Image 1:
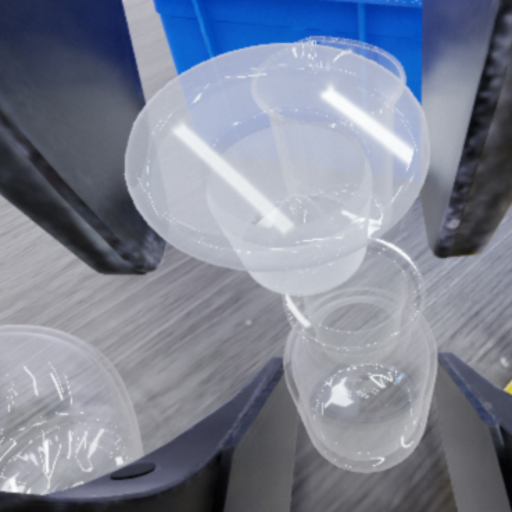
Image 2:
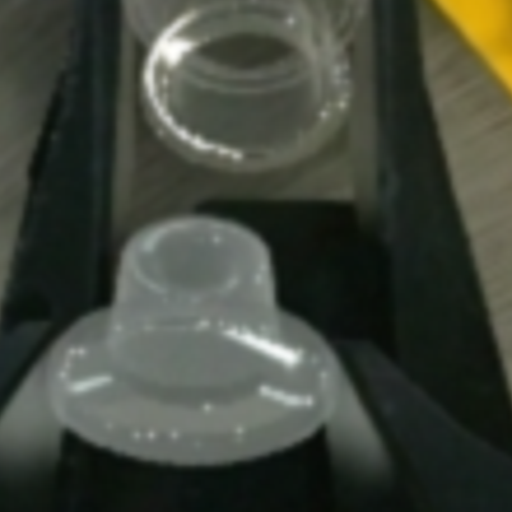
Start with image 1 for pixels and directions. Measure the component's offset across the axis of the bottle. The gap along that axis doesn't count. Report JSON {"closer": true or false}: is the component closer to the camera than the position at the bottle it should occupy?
{"closer": true}
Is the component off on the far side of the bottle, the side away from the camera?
No
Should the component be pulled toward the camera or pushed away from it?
pushed
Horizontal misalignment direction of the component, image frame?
left
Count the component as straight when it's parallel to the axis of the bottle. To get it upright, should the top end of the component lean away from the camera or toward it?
away
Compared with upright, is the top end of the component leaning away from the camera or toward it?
toward
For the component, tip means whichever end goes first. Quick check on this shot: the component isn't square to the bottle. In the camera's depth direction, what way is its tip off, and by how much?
Away from the camera, 5°
